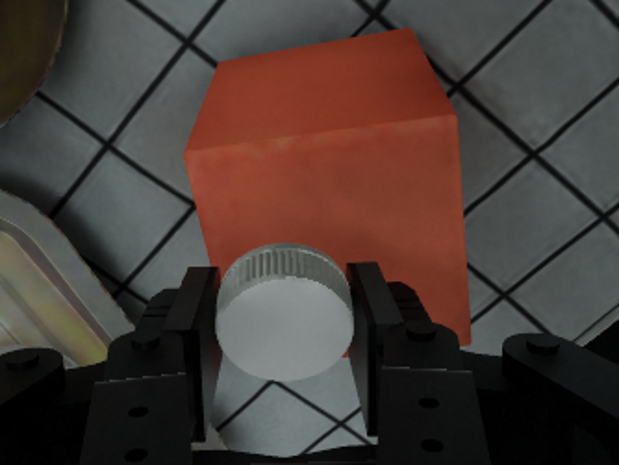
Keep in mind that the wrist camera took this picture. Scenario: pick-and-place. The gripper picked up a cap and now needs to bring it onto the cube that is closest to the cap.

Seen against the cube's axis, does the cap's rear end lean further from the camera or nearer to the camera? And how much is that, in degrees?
further, 0.3°
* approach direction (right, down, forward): [0.02, -0.47, 0.88]
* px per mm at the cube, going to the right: 3.9
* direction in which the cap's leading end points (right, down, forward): [-0.03, -0.48, 0.88]
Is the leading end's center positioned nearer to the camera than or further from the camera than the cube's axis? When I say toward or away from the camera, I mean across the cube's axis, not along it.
nearer
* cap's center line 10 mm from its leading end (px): (285, 325)
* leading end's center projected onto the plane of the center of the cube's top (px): (287, 239)
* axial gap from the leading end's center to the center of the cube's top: 23.4 mm
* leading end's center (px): (284, 296)
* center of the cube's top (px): (337, 255)
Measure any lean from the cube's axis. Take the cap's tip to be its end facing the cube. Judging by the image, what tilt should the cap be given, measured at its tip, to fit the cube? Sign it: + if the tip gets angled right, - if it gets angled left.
3.1°
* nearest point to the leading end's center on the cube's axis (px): (340, 314)
